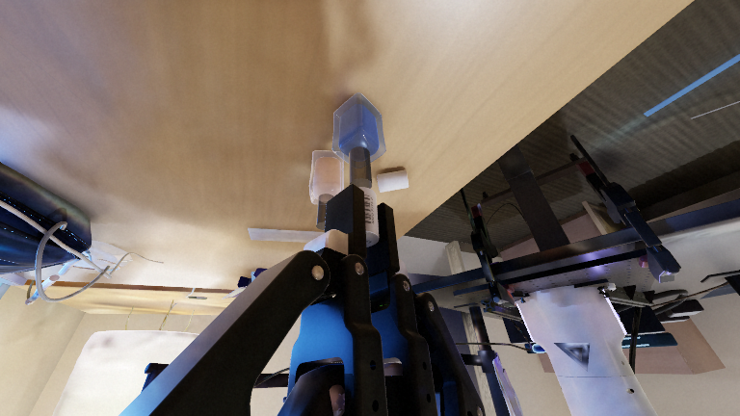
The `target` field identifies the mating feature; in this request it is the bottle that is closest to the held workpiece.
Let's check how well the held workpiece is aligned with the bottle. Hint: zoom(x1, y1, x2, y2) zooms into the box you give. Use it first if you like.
zoom(290, 150, 390, 250)
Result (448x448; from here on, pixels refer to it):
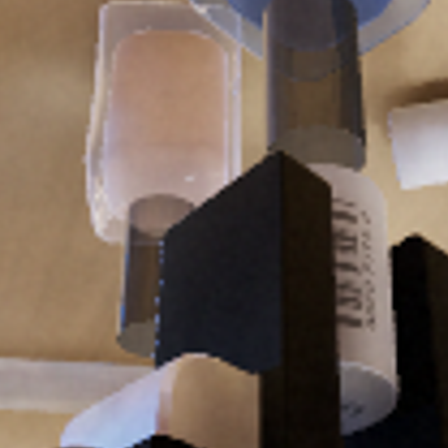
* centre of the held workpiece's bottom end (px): [316, 209]
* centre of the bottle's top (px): [316, 158]
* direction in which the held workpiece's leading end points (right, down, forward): [-0.05, -0.80, 0.59]
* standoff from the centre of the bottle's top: 7.8 mm
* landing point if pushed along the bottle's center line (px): [314, 159]

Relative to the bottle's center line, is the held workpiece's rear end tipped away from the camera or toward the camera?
toward

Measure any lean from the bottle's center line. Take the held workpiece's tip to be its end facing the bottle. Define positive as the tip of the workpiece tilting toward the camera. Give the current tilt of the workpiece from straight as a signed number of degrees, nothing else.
-4
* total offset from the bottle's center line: 0.3 mm
